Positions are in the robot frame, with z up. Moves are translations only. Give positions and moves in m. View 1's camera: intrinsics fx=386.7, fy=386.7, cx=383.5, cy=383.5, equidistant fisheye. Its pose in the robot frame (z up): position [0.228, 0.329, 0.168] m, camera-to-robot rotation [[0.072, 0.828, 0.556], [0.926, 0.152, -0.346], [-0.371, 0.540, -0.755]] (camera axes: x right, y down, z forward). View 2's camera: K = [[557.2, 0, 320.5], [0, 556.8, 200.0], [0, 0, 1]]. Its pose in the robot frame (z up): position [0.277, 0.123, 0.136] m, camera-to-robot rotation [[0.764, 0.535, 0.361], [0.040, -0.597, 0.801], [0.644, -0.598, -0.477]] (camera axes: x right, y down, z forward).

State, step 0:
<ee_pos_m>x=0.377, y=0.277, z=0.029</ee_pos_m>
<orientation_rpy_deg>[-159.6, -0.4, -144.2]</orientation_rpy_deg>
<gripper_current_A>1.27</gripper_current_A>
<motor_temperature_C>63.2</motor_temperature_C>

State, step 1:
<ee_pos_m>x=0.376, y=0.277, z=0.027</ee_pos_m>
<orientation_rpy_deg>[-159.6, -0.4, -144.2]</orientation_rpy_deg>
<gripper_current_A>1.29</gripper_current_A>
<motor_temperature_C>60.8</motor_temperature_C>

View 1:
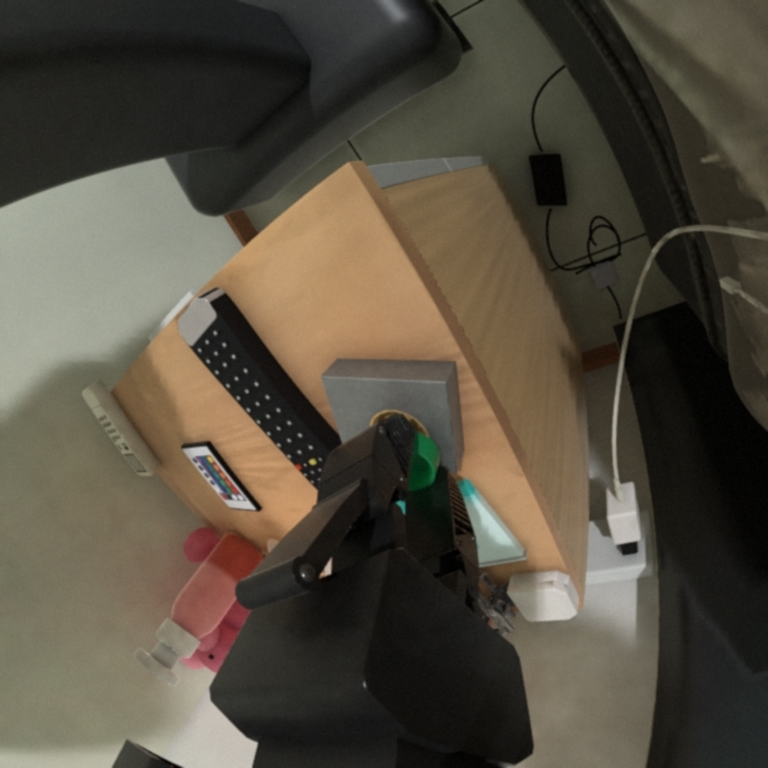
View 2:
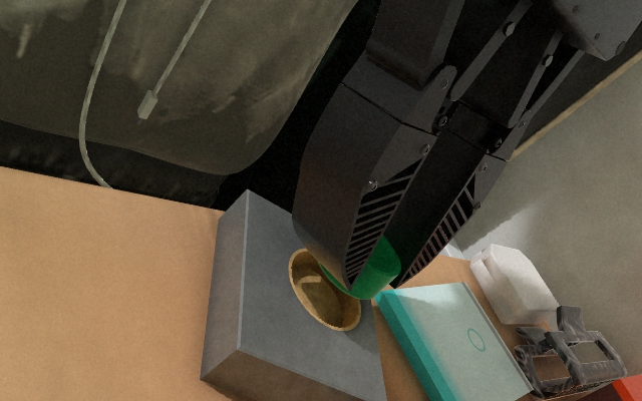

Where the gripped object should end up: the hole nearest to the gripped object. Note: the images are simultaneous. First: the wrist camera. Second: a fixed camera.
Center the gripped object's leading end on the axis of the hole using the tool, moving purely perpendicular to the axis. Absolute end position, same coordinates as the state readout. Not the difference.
x=0.371, y=0.267, z=0.027
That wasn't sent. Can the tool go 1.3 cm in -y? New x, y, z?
x=0.376, y=0.264, z=0.027
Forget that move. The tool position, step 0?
x=0.377, y=0.277, z=0.029
